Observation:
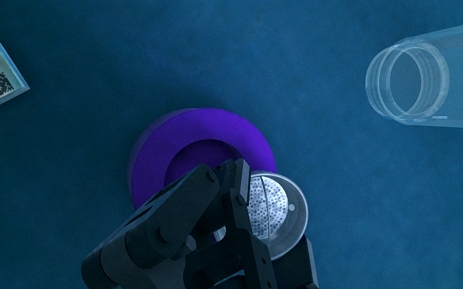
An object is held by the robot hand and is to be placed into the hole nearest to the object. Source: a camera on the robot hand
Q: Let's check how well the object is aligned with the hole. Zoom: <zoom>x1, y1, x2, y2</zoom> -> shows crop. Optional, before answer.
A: <zoom>140, 69, 360, 289</zoom>
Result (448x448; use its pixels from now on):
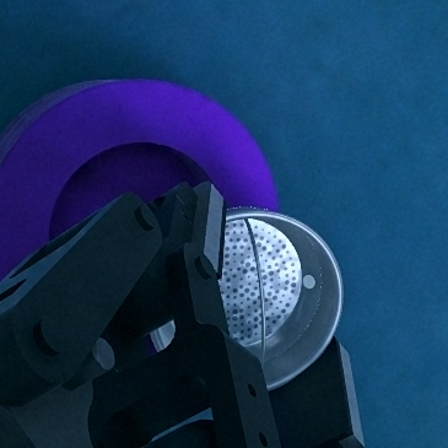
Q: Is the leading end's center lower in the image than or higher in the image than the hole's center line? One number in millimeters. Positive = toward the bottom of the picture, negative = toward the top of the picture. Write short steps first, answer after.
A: Leading end at [234, 283], hole at [140, 233]
Gap along the axis ≈ 25.1 mm
Pushed straight in, it lands at [204, 263]
Its miss has a component of 34.5 px toward the bottom of the picture
Scale that way ≈ 3.29 px/mm
Offset = 34.5 / 3.29 = 10.5 mm
Answer: 10.5
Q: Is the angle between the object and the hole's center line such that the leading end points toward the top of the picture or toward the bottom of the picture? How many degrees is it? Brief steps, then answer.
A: Leading end at [234, 283]
30 mm back along its center line: [263, 333]
If it were straight, that would be at [280, 313]
The difference has a component of 19.0 px toward the bottom of the picture
At about 4.1 px/mm, that's 19.0 / 4.1 = 4.6 mm
Its back end leans asin(4.6 / 30) = 9° that way, so its leading end points toward the top of the picture
Answer: 9 deg up
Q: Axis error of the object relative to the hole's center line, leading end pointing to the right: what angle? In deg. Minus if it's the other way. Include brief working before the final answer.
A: Leading end at [234, 283]
30 mm back along its center line: [263, 333]
If it were straight, that would be at [280, 313]
The difference has a component of 16.3 px to the left
At about 3.88 px/mm, that's 16.3 / 3.88 = 4.2 mm
Its back end leans asin(4.2 / 30) = 8° that way, so its leading end points to the right
Answer: 8
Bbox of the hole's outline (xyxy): [48, 142, 225, 322]
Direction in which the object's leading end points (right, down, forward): [-0.17, -0.24, 0.96]
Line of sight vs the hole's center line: 18 deg
